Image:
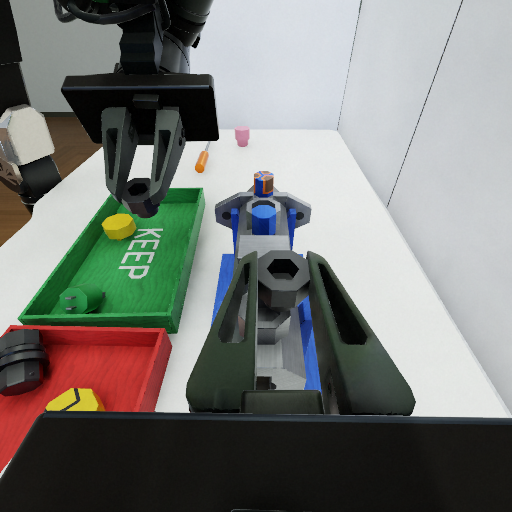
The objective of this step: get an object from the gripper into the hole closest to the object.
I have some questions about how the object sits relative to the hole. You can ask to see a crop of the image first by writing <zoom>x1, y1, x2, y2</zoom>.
<zoom>210, 220, 340, 350</zoom>
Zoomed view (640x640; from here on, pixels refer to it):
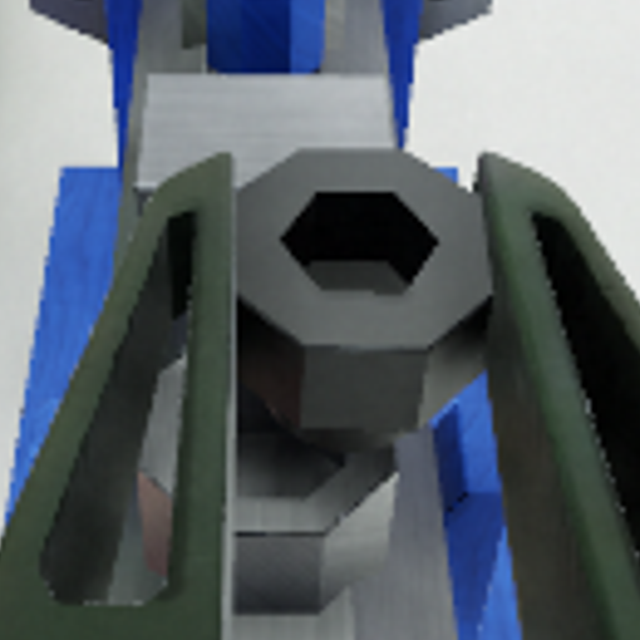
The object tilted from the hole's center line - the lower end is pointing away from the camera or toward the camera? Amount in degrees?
Away, 1°
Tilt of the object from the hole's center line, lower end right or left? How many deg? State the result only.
0°
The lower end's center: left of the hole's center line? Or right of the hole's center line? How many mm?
Right, 7.8 mm
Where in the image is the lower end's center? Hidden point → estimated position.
(345, 384)
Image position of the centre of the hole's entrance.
(266, 424)
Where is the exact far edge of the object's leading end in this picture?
(347, 320)
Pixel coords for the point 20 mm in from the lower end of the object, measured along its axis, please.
(358, 248)
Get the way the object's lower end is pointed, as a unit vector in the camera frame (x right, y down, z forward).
[0.00, 0.72, 0.69]
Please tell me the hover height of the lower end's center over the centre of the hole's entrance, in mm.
5.0 mm
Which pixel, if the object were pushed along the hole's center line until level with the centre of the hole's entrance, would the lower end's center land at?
(343, 415)
